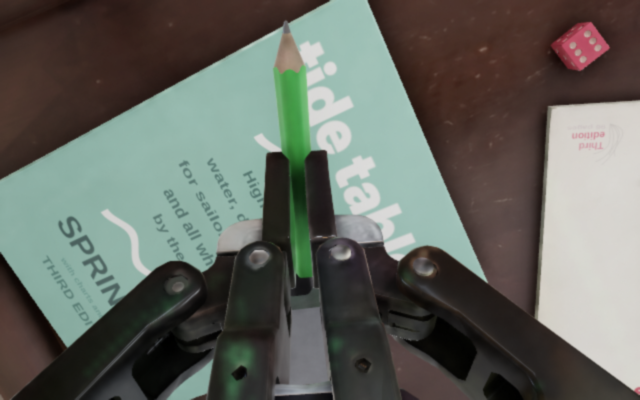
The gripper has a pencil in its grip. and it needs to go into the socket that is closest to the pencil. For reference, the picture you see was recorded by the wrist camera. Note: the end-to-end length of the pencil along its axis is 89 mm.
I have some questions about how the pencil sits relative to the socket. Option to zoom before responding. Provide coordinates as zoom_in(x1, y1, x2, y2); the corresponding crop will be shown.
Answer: zoom_in(250, 190, 370, 310)
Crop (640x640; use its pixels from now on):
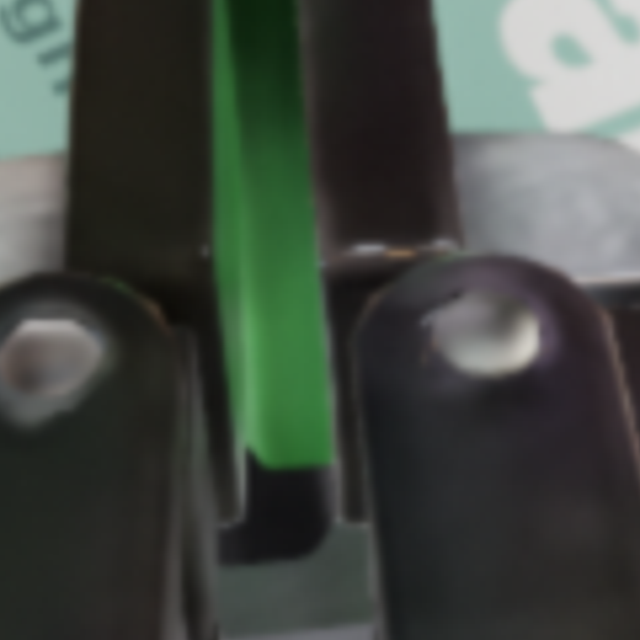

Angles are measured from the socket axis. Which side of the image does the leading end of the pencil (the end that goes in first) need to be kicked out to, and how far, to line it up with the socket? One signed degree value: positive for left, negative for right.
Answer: -5°

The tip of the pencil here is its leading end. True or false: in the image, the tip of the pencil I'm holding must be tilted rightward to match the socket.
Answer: True

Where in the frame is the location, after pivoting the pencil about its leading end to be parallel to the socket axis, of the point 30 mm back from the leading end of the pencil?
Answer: (231, 87)

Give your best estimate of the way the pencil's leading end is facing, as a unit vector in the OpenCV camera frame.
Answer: [0.04, 0.80, 0.60]

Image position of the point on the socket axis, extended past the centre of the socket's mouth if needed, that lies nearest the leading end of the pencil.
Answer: (253, 456)

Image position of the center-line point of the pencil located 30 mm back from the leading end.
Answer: (271, 80)

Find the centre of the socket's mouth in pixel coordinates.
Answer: (263, 499)

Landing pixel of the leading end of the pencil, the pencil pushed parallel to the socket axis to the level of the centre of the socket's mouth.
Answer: (308, 470)

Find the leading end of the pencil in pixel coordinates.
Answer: (299, 426)

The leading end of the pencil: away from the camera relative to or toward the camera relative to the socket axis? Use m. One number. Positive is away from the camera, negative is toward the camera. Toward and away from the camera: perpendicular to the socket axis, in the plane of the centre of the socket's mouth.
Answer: 0.0017

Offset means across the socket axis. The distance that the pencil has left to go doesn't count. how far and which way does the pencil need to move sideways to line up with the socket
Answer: 3.5 mm left

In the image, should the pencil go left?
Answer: Yes
